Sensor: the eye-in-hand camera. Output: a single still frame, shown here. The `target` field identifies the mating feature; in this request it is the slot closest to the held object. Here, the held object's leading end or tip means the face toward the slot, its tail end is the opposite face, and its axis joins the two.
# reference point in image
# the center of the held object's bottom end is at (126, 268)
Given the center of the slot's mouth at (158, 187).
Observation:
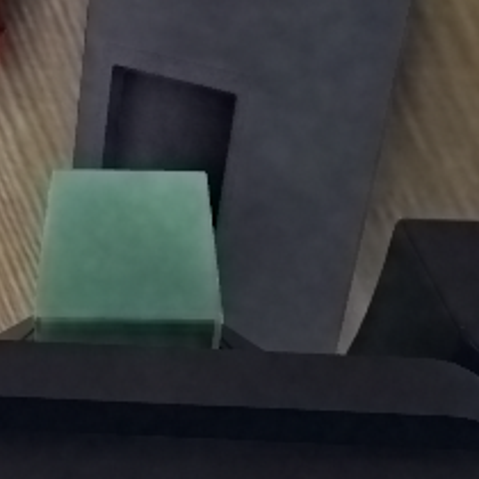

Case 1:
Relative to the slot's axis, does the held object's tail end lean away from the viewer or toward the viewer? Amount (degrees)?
9° away
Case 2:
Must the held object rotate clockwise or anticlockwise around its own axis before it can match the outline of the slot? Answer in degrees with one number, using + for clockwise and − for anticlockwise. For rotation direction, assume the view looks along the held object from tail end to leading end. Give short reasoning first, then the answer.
Across its leading end, its midline runs from (55, 267) to (196, 269)
Matched to the slot, that would run from (55, 265) to (196, 272)
So it's rolled about 3° anticlockwise
Answer: 3
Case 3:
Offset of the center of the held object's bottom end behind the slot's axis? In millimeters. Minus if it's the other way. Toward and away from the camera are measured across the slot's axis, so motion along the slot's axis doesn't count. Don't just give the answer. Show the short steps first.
Leading end at (126, 268), slot at (158, 187)
Gap along the axis ≈ 28.9 mm
Pushed straight in, it lands at (158, 182)
Its miss has a component of 4.8 px toward the viewer
Scale that way ≈ 3.34 px/mm
Offset = 4.8 / 3.34 = 1.4 mm
Answer: -1.4
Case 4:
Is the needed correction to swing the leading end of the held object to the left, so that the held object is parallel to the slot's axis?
no
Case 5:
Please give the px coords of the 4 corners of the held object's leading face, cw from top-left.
(51, 165), (206, 168), (188, 353), (59, 351)
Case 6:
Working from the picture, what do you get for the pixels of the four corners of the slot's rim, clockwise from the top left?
(112, 63), (237, 94), (203, 306), (90, 270)
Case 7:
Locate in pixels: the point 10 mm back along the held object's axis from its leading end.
(125, 316)
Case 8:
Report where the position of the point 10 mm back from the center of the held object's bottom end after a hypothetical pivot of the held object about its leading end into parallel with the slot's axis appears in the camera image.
(112, 306)
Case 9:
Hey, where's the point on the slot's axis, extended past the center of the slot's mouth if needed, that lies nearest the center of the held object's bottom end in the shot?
(126, 274)
